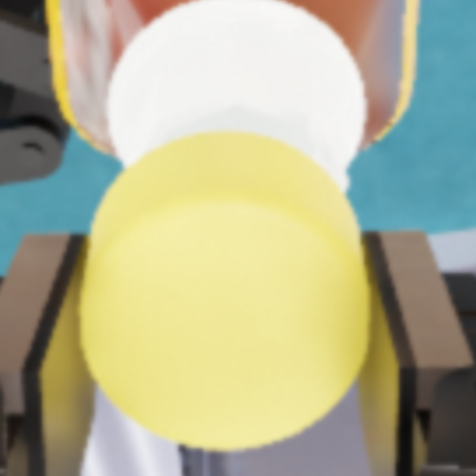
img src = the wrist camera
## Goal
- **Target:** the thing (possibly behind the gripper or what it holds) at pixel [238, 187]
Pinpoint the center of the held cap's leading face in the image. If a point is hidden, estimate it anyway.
(225, 256)
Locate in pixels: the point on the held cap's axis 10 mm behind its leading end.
(225, 296)
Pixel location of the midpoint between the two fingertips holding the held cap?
(227, 337)
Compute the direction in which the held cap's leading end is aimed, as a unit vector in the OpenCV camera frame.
[-0.05, -0.37, 0.93]
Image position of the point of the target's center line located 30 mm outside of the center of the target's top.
(241, 352)
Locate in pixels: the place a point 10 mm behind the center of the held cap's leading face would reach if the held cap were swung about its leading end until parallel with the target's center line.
(225, 310)
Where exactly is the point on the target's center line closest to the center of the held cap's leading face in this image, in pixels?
(239, 227)
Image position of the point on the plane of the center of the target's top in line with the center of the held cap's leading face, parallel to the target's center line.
(225, 216)
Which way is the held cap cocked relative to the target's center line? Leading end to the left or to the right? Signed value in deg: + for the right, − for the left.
0
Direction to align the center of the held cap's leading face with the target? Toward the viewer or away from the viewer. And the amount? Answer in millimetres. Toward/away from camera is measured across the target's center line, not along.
4.0 mm toward
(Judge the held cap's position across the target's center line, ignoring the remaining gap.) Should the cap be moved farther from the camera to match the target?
No
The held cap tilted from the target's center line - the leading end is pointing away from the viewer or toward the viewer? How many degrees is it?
10° away
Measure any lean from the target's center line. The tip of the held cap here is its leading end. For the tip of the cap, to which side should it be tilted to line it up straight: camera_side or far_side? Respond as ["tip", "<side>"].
["tip", "camera_side"]
